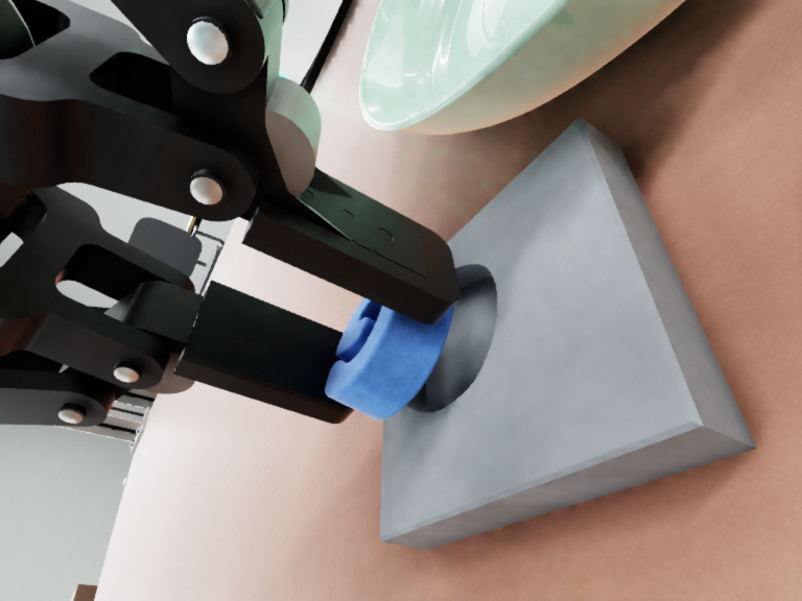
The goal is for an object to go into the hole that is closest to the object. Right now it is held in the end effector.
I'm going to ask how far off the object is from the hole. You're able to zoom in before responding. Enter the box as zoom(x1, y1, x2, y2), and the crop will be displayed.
zoom(230, 200, 600, 570)
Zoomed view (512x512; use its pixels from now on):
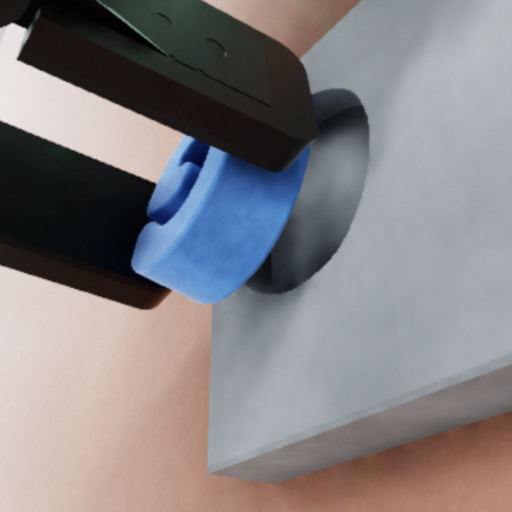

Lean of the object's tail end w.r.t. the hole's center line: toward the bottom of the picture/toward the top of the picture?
up

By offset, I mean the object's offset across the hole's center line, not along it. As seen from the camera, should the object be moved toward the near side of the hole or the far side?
far

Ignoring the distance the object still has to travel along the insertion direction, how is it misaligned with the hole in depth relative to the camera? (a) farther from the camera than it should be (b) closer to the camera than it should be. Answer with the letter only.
b

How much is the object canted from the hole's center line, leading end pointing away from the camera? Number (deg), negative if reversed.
-9

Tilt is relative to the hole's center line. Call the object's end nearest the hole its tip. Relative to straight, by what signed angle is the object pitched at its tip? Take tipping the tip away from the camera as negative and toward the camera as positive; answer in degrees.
+9°
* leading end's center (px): (249, 212)
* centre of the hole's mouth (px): (295, 190)
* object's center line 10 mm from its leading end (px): (195, 183)
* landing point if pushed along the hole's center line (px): (284, 225)
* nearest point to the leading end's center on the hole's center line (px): (260, 176)
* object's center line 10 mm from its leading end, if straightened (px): (194, 192)
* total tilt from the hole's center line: 12°
